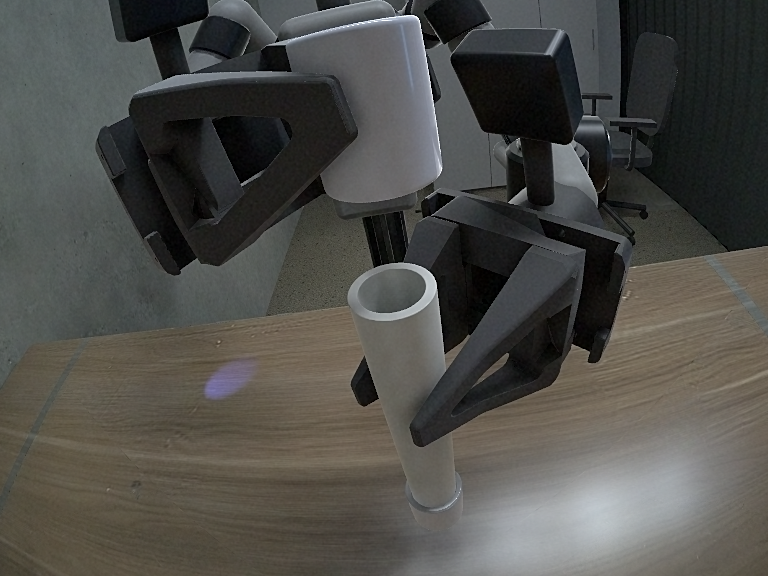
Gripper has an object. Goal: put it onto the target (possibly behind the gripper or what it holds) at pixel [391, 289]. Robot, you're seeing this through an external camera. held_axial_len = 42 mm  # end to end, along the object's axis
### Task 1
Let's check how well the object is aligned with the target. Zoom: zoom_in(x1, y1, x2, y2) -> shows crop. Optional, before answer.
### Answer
zoom_in(150, 0, 610, 460)
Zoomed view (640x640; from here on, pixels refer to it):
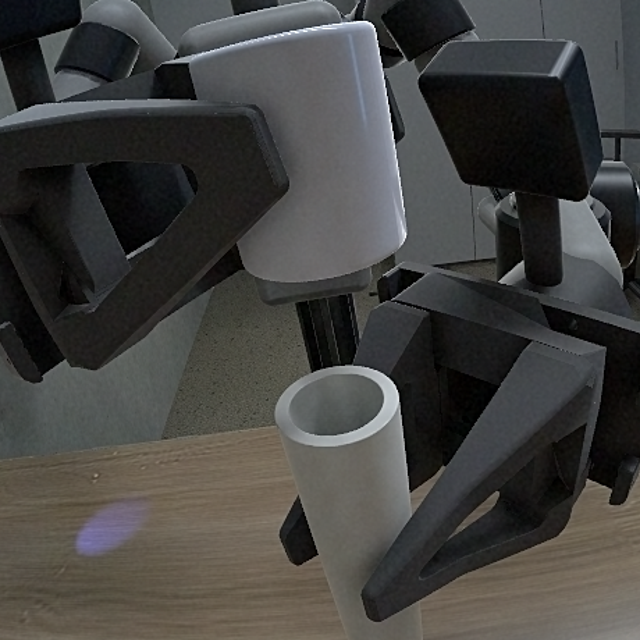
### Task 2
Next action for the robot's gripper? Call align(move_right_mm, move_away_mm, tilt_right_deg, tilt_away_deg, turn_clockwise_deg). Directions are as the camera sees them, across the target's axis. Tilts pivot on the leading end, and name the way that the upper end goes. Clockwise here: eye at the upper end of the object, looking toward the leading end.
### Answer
align(-4.0, -14.5, 1, -1, 0)
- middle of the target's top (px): [335, 402]
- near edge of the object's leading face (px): [332, 279]
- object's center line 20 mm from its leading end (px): [304, 150]
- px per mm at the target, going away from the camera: 3.0
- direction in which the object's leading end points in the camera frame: [0.19, 0.78, 0.60]
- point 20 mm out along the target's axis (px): [317, 318]
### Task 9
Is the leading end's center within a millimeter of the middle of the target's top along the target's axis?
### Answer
no
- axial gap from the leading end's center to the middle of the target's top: 28 mm
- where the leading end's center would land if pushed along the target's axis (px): [346, 359]
